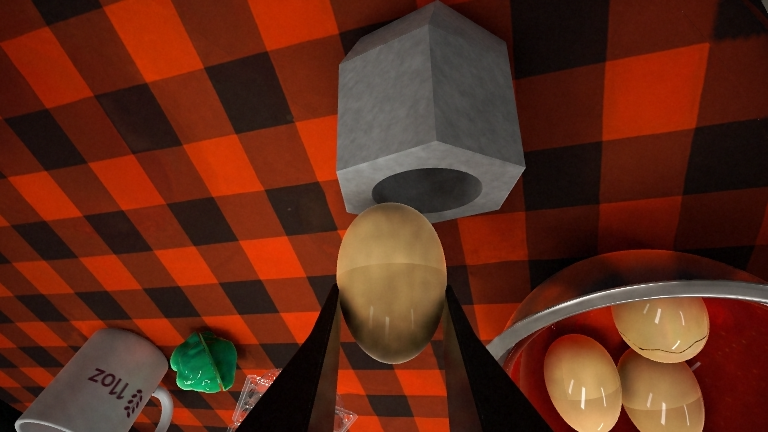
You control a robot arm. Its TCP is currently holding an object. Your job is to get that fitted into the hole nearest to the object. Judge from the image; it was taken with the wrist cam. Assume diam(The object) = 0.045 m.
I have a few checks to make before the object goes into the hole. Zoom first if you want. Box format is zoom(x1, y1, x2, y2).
zoom(270, 110, 540, 380)
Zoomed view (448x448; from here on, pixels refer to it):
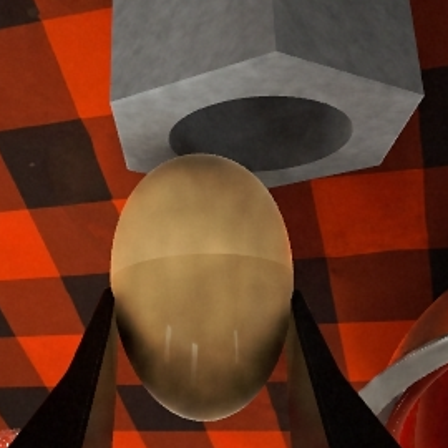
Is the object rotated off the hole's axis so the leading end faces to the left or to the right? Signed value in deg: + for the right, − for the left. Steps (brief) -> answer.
Leading end at [197, 159]
50 mm back along its center line: [204, 353]
If it were straight, that would be at [202, 353]
The difference has a component of 1.7 px to the right
At about 4.19 px/mm, that's 1.7 / 4.19 = 0.4 mm
Its back end leans asin(0.4 / 50) = 0° that way
So: 0
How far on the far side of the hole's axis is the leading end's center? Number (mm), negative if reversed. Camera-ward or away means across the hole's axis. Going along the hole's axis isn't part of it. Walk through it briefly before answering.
Leading end at [197, 159], hole at [259, 138]
Gap along the axis ≈ 1.6 mm
Pushed straight in, it lands at [197, 153]
Its miss has a component of 12.2 px further from the camera
Scale that way ≈ 1.54 px/mm
Offset = 12.2 / 1.54 = 7.9 mm
So: +7.9
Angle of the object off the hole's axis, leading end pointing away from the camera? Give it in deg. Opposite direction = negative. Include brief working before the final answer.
If it were straight, the object would be seen about 68° from end-on
It's seen about 68° from end-on
Its back end leans 68 - 68 = 0°
So: 0
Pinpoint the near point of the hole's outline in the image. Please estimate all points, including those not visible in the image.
[262, 96]
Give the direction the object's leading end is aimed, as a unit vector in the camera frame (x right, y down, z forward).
[-0.03, -0.94, 0.35]
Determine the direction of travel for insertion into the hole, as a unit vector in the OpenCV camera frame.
[-0.02, -0.93, 0.36]
